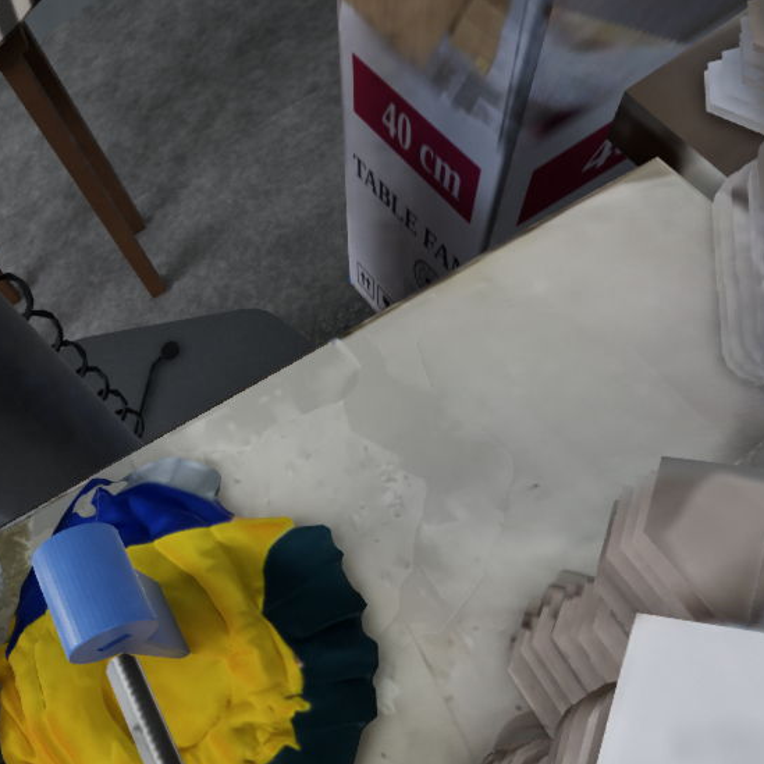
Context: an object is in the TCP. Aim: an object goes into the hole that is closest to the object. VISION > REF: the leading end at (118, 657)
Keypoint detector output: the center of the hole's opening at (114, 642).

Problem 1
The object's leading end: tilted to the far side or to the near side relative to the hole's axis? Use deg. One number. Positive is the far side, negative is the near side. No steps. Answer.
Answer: -1
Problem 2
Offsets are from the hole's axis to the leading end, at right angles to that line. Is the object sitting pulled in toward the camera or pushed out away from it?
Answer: Pushed out away from the camera, 7.5 mm.
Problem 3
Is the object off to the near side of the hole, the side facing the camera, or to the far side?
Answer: far
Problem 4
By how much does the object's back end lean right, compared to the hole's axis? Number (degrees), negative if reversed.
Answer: 1
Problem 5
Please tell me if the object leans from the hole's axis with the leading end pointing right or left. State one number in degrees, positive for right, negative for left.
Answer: -1
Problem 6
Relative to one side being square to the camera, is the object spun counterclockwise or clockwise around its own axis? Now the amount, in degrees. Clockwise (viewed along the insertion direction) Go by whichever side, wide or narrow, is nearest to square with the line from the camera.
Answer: counterclockwise, 23°
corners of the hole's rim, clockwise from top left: (96, 650), (125, 633), (132, 635), (103, 651)
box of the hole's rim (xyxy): [96, 633, 132, 651]
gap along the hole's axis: 2.8 mm
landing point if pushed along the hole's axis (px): (115, 649)
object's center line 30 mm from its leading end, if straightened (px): (155, 747)
